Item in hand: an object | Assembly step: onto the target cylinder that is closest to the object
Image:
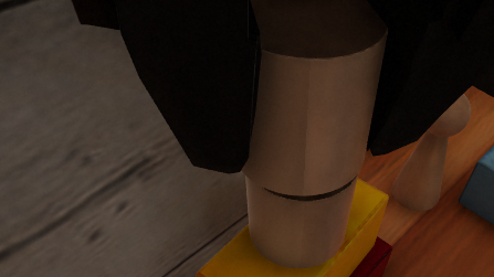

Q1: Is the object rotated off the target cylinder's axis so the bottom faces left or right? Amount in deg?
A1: 1° right

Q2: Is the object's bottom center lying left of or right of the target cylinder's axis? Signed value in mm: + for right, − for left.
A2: -0.9

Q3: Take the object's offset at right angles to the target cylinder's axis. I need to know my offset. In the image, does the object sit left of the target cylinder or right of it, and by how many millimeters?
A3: Left of it, 0.9 mm

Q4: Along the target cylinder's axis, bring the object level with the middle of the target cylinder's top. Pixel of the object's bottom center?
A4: [297, 177]

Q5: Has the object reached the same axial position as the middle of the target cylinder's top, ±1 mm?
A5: No

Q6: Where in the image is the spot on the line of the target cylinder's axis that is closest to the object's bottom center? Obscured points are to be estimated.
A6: [305, 128]

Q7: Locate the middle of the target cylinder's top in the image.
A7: [303, 156]

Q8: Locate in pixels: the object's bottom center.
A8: [299, 150]

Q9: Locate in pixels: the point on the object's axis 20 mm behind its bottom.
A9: [303, 68]

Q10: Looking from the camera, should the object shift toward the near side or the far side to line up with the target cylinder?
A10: Far side

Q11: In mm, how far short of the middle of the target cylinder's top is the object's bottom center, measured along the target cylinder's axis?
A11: 8.9 mm

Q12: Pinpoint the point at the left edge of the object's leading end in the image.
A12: [234, 145]

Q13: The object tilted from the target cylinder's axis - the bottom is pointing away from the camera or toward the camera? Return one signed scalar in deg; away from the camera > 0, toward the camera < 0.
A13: -3

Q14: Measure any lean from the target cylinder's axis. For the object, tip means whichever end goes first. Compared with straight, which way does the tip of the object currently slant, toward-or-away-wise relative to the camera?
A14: Toward the camera
